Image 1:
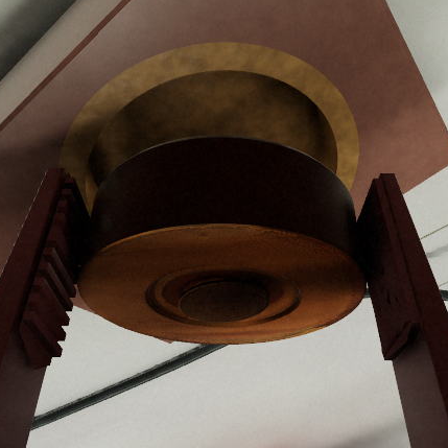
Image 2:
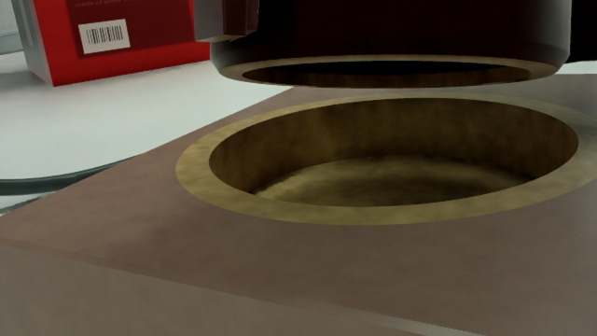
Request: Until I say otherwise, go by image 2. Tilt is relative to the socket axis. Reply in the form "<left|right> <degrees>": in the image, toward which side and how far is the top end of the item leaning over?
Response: right 4.0
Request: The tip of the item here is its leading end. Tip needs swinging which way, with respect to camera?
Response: Away from the camera.
